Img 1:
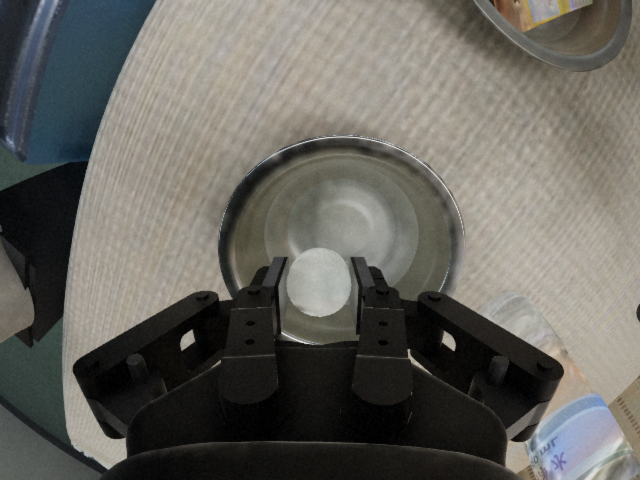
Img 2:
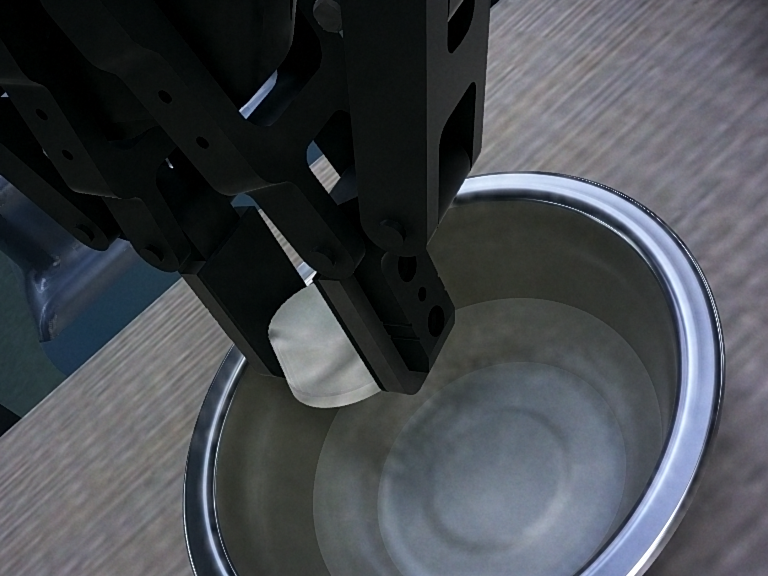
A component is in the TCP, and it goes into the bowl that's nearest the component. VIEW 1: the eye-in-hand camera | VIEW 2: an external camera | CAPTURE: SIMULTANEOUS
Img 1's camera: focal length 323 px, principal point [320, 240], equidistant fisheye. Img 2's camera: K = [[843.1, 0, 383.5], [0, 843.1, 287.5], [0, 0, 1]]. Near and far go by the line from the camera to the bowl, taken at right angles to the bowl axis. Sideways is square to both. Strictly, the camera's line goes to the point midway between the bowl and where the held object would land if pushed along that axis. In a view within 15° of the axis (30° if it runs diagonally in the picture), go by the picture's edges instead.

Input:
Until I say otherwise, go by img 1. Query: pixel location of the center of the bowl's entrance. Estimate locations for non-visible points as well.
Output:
[342, 266]
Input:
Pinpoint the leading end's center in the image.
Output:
[319, 278]
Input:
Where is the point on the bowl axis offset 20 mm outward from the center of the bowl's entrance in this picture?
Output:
[343, 287]
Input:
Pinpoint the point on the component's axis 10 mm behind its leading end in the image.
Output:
[318, 283]
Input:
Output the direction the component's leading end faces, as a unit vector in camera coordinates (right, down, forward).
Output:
[0.02, -0.11, 0.99]
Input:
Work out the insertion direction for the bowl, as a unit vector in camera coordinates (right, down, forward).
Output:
[0.04, -0.42, 0.91]
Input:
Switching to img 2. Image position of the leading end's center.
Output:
[351, 363]
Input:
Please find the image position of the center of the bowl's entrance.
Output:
[416, 386]
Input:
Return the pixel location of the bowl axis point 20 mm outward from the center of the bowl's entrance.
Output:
[374, 339]
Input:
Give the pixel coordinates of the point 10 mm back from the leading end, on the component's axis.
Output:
[337, 329]
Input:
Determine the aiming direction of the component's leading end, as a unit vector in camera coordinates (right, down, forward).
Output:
[0.32, 0.82, 0.48]
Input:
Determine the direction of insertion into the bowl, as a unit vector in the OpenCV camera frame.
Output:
[0.48, 0.59, 0.65]
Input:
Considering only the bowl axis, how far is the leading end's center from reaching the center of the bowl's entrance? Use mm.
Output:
10.4 mm
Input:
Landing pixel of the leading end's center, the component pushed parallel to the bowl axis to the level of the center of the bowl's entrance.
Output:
[373, 386]
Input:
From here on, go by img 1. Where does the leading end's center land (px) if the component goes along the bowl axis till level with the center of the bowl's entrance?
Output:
[319, 268]
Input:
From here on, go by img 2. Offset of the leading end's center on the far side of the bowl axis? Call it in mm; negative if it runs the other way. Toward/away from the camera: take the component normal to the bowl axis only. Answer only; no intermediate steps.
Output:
+9.6
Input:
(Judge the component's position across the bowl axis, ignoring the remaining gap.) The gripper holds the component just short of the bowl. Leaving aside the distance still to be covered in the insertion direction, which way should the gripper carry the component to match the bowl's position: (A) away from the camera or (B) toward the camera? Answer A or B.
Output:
B
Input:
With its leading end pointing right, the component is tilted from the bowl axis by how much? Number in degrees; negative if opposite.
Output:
-16
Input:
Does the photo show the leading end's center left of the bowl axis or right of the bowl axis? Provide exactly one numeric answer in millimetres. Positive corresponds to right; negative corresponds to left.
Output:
-7.4
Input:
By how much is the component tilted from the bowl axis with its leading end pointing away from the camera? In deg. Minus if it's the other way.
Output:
-9
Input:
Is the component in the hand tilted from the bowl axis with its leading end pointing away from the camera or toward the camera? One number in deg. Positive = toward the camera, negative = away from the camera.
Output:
+9
